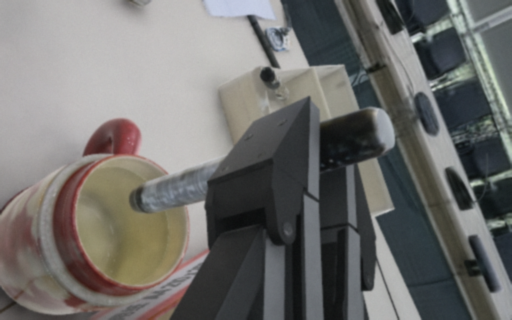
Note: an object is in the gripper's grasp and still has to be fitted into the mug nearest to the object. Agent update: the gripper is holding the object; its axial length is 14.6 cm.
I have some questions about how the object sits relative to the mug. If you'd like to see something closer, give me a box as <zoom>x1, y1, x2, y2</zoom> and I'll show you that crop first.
<zoom>0, 30, 290, 320</zoom>
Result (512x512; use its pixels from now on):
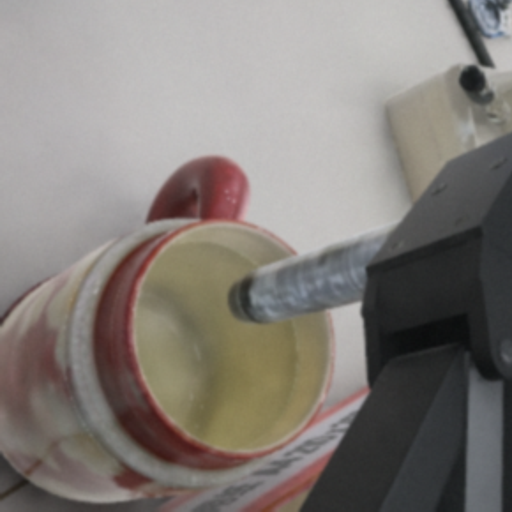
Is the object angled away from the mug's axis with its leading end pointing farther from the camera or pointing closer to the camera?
farther
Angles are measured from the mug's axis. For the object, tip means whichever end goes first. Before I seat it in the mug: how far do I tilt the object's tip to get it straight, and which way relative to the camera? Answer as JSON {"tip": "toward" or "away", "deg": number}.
{"tip": "toward", "deg": 6}
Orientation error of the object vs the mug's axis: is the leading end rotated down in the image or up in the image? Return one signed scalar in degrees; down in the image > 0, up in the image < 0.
-4
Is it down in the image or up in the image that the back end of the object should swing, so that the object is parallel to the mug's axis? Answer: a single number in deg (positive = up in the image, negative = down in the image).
4
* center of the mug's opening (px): (246, 332)
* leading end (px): (247, 301)
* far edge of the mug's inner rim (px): (322, 300)
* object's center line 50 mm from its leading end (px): (345, 272)
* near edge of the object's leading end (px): (226, 308)
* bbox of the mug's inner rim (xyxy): [135, 225, 331, 450]
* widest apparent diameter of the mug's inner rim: 228 px
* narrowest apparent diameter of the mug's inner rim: 191 px
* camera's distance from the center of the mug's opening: 22.4 cm
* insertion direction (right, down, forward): [-0.78, 0.31, 0.55]
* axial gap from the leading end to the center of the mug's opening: 4.2 mm
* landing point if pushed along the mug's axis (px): (239, 304)
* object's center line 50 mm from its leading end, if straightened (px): (354, 257)
